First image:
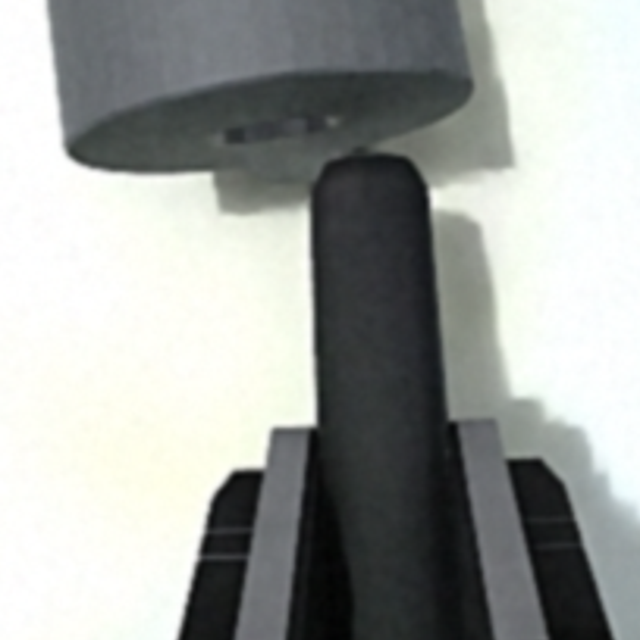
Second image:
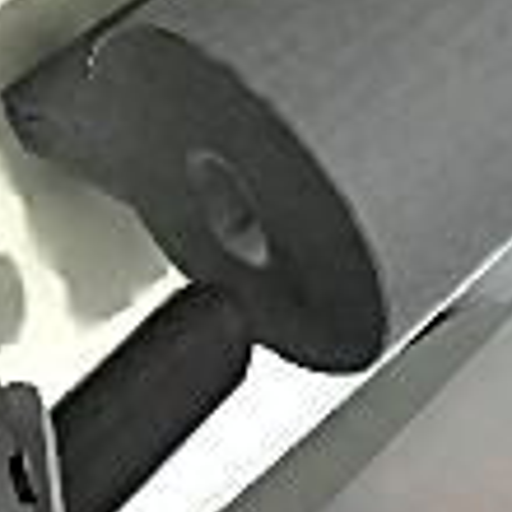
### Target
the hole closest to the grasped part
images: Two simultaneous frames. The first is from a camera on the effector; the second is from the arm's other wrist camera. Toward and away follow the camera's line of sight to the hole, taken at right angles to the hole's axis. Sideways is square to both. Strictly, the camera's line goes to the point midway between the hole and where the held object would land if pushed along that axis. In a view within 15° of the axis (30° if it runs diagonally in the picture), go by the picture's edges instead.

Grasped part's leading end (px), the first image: (366, 161)
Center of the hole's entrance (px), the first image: (273, 130)
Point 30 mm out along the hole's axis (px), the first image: (304, 330)
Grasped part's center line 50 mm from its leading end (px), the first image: (389, 528)
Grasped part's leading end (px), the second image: (231, 313)
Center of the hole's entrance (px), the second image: (228, 209)
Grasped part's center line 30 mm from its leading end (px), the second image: (104, 440)
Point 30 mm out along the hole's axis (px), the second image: (69, 334)
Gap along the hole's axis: 7.4 mm
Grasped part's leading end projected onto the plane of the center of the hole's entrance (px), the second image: (267, 283)
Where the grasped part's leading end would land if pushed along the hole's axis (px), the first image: (358, 112)
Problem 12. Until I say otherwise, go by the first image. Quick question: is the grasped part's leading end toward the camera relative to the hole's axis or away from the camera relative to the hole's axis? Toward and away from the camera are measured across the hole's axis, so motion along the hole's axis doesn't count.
Toward
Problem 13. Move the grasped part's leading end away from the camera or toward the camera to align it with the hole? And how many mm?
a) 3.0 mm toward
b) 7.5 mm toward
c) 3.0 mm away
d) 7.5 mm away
c
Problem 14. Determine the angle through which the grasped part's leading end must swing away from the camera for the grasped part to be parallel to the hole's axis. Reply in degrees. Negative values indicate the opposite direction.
-15
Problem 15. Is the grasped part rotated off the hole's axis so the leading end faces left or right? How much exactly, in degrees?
Right, 6 degrees
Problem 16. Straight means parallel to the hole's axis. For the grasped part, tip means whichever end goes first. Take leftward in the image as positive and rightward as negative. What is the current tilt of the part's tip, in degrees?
-6°
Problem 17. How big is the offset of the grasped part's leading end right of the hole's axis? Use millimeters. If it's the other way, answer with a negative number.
+12.9
